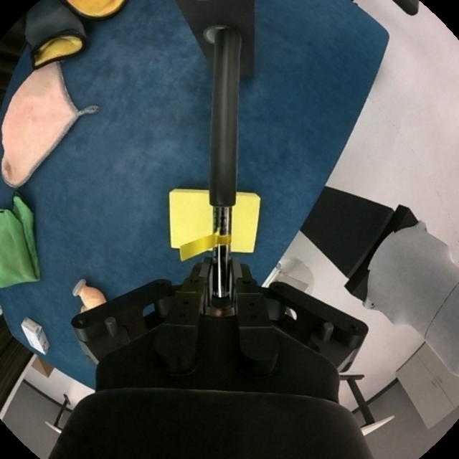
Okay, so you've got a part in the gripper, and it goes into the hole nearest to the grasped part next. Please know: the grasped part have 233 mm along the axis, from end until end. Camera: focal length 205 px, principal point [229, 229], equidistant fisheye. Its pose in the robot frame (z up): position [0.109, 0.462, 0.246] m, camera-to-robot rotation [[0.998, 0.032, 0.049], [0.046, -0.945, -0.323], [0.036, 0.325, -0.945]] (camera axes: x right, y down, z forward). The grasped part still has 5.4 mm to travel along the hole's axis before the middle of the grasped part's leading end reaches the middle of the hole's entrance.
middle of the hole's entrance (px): [219, 35]
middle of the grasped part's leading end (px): [228, 36]
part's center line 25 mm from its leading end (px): [227, 60]
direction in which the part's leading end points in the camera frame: [0.03, -0.97, -0.23]
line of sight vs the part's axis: 49 deg
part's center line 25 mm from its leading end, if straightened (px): [227, 62]
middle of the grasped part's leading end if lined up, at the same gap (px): [219, 40]
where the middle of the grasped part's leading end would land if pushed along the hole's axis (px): [228, 31]

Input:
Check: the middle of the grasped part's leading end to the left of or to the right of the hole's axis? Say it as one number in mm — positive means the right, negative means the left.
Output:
6.2

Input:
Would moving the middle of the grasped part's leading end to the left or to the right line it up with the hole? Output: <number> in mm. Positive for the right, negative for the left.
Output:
-6.2

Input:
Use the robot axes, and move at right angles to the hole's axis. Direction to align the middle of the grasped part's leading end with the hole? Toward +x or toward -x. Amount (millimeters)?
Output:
6.2 mm -x

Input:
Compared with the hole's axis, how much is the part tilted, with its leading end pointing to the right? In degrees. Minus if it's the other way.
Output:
1

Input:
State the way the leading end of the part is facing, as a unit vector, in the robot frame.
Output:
[-0.02, 0.99, -0.10]

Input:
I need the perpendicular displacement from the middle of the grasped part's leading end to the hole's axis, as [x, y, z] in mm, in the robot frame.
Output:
[-6.2, -0.3, -6.9]

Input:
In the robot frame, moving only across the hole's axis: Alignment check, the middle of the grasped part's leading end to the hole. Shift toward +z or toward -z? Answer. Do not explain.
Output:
-z

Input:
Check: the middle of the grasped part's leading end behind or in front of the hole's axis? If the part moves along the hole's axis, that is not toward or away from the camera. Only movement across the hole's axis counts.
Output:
in front

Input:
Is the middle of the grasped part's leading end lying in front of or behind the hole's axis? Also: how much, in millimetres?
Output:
6.9 mm in front

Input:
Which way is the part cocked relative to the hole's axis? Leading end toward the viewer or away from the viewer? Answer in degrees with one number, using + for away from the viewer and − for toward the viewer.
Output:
6

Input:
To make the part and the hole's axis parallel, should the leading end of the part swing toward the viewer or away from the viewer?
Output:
toward
